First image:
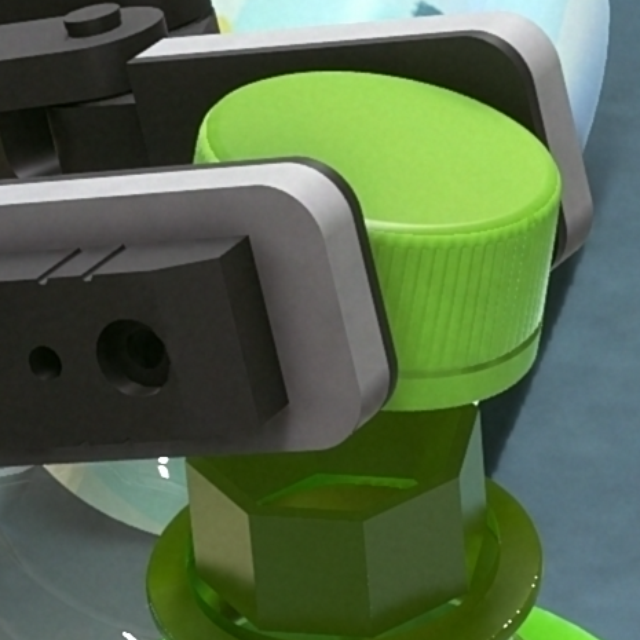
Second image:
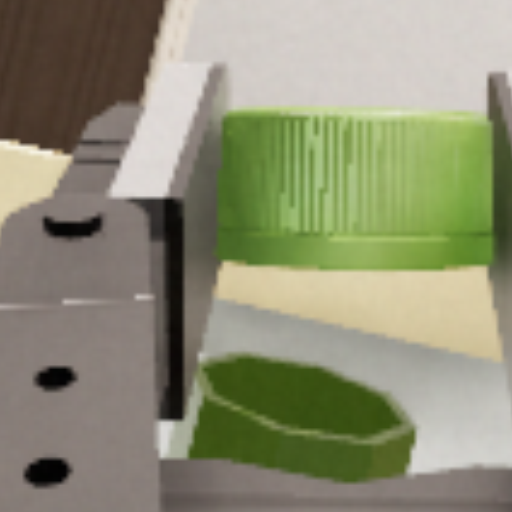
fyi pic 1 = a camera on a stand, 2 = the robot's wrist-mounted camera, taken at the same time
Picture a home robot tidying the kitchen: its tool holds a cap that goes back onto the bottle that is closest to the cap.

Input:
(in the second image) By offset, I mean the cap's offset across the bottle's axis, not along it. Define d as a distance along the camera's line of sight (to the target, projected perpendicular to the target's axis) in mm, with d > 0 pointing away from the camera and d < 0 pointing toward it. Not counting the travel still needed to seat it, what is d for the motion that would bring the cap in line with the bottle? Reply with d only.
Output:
-4.3

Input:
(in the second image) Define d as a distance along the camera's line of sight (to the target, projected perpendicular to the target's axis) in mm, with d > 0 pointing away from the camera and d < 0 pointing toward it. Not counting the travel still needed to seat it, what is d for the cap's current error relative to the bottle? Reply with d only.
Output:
4.3

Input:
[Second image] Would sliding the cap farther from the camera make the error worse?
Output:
Yes

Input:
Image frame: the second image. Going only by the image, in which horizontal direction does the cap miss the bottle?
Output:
Rightward

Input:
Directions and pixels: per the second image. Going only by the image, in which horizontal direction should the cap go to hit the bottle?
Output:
Leftward

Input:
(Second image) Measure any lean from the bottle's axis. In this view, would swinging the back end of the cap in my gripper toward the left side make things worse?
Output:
Yes

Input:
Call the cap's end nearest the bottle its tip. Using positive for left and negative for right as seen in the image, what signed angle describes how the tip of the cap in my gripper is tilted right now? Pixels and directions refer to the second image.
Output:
-13°

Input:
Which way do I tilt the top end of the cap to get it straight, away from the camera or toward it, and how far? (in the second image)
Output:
Toward the camera, 7 degrees

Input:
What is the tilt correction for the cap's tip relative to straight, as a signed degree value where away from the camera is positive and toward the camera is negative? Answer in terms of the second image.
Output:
+7°
